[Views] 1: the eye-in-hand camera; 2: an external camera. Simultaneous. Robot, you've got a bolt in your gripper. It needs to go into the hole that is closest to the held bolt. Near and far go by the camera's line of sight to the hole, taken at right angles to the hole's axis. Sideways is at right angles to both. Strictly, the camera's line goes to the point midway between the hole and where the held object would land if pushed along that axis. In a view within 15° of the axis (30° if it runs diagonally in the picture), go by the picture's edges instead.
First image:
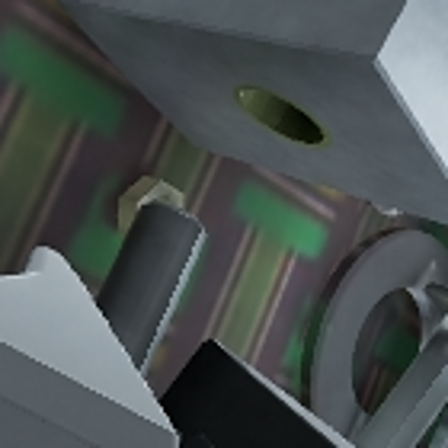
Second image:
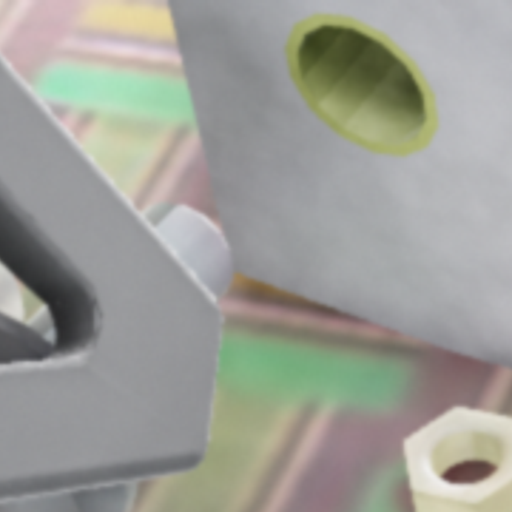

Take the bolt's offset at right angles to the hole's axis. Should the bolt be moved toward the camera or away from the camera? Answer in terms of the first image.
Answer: away from the camera
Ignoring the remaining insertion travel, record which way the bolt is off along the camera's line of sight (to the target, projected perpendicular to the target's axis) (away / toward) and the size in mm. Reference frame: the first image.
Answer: Toward, 2.0 mm
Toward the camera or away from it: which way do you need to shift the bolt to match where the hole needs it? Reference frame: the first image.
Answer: Away
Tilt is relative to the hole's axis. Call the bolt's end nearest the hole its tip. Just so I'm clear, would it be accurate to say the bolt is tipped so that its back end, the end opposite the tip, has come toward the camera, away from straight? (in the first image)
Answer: Yes
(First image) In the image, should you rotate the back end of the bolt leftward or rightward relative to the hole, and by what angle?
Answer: Leftward, 6°
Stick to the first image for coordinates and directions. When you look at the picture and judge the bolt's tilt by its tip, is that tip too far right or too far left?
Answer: The tip is too far left.
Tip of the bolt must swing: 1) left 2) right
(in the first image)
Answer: 2
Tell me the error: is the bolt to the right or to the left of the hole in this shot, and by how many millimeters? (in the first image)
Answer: To the left, 6.1 millimeters
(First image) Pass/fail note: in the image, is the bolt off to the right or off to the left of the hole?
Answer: Off to the left
